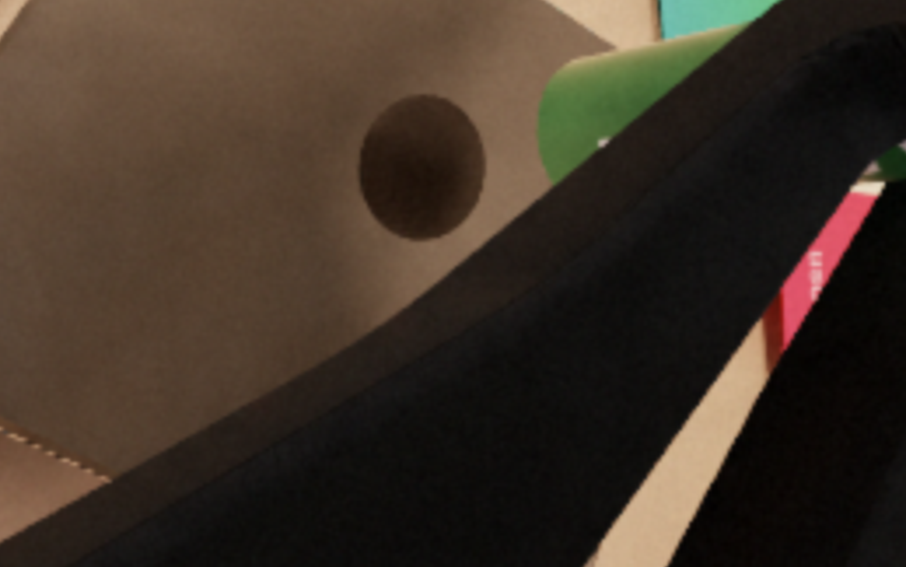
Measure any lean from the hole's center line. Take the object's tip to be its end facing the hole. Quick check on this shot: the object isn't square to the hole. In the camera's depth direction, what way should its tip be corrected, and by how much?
Away from the camera, 12°
